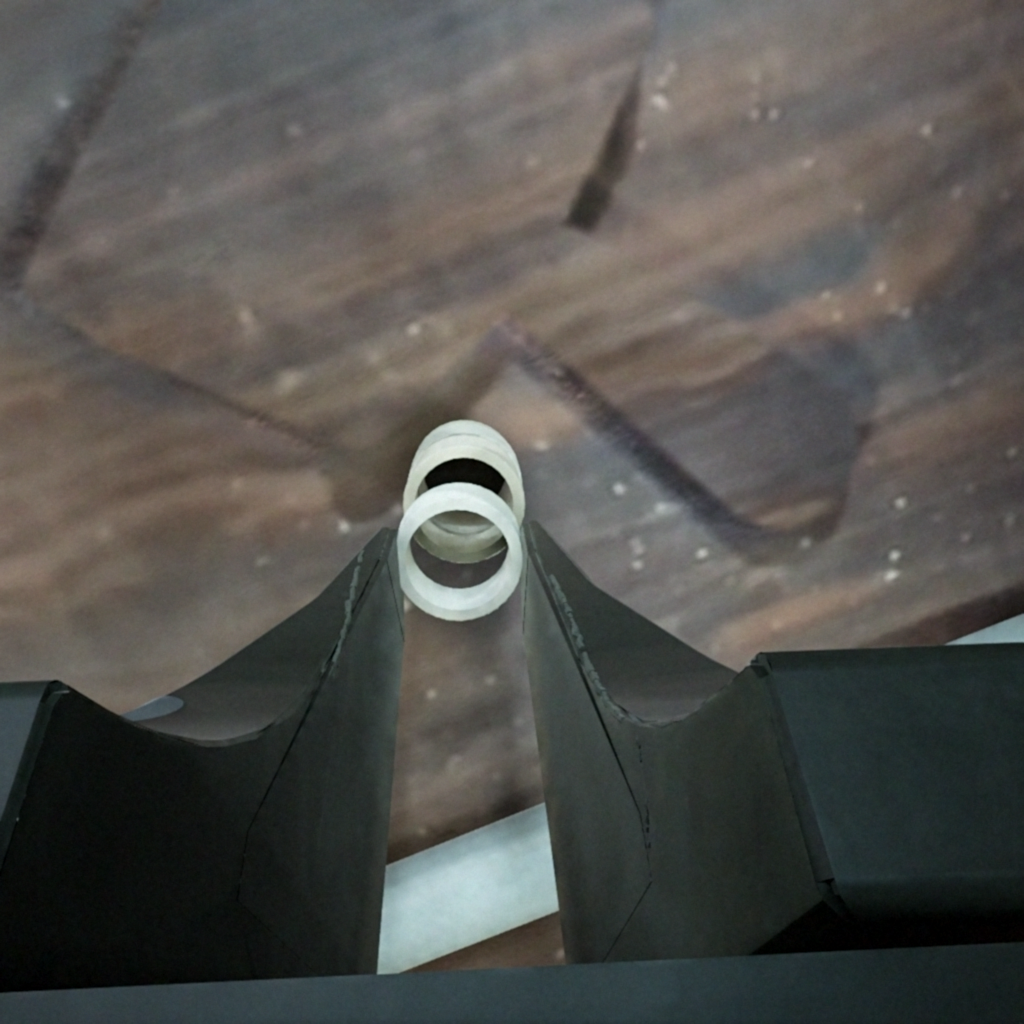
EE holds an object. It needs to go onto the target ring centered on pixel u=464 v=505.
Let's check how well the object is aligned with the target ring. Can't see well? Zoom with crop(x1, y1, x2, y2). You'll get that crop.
crop(300, 360, 610, 670)
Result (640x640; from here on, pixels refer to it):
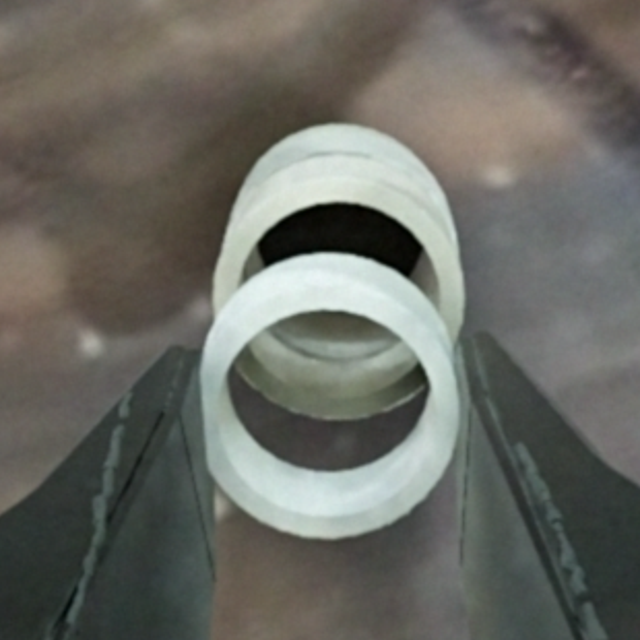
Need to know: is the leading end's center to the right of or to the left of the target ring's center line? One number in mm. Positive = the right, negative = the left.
-0.5
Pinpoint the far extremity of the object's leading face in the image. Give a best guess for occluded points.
(324,495)
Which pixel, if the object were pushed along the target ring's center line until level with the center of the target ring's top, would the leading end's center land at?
(329,368)
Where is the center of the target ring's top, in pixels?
(338,300)
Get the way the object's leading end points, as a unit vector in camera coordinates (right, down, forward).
[-0.04, -0.26, 0.96]
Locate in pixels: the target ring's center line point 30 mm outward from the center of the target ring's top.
(335,410)
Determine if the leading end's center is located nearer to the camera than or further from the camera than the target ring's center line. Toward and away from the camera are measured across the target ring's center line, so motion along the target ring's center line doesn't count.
further
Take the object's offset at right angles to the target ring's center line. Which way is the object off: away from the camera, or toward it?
away
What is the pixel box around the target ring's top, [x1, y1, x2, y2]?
[213, 176, 464, 419]
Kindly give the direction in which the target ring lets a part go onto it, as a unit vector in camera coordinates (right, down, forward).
[-0.04, -0.26, 0.97]
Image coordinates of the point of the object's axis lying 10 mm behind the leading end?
(326,413)
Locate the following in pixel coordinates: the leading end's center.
(329,376)
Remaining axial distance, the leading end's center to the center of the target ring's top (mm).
Hard to tell from nearly end-on: roughly 0 to 16 mm. A side view would settle it.
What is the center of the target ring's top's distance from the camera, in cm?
15.6 cm
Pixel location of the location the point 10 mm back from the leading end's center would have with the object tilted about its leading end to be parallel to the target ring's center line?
(327,413)
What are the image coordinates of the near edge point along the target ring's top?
(344,176)
